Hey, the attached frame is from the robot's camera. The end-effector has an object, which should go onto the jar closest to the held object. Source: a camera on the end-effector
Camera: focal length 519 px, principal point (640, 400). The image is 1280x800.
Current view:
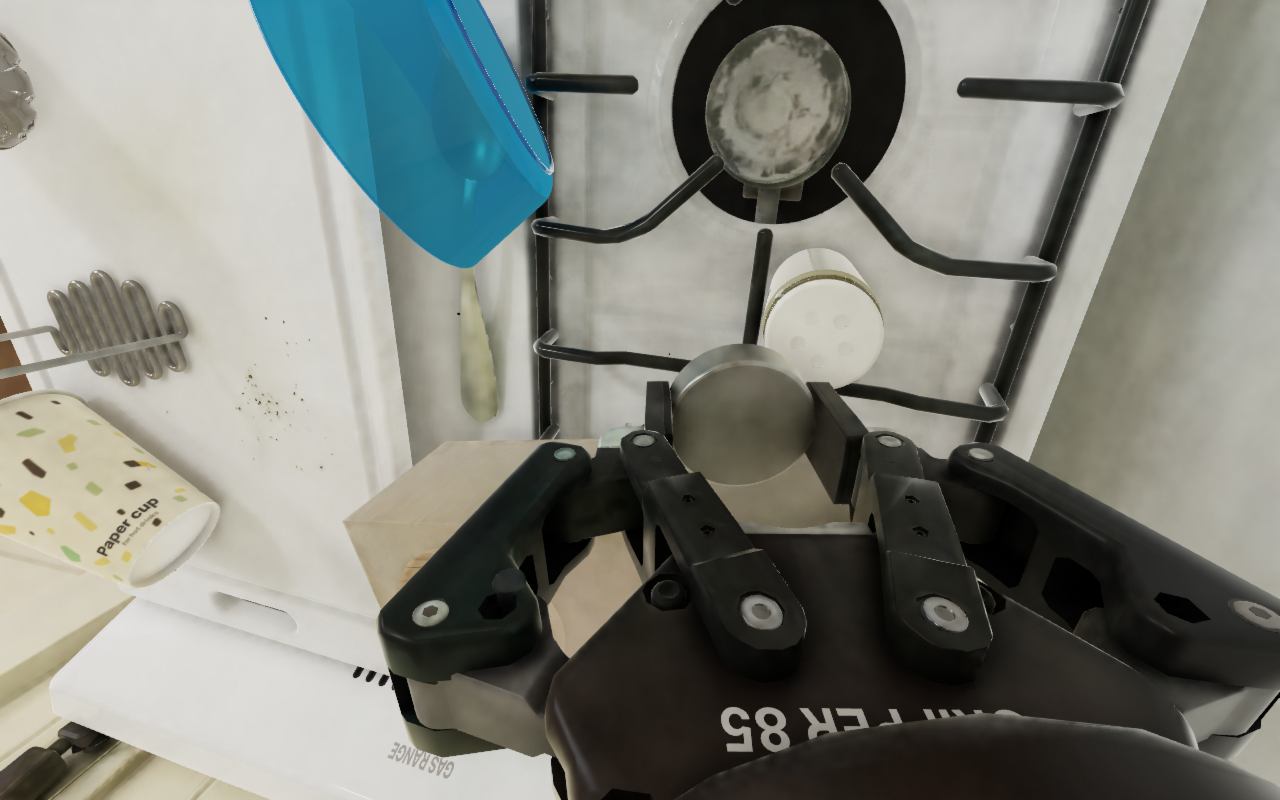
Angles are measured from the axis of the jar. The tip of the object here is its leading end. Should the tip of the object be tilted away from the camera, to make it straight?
Yes

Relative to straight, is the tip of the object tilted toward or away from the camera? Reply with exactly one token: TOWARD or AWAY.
TOWARD

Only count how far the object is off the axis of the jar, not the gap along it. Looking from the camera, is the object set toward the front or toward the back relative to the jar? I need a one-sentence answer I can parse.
It is set toward the back.

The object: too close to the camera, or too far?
Too far

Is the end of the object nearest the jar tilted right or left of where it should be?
left
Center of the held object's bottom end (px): (735, 407)
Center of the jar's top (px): (822, 338)
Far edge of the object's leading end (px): (732, 463)
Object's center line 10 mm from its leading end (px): (740, 423)
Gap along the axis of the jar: 30 mm
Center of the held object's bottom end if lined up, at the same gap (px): (827, 364)
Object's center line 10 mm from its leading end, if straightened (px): (732, 419)
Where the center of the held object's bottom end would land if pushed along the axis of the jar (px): (743, 376)
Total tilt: 16°
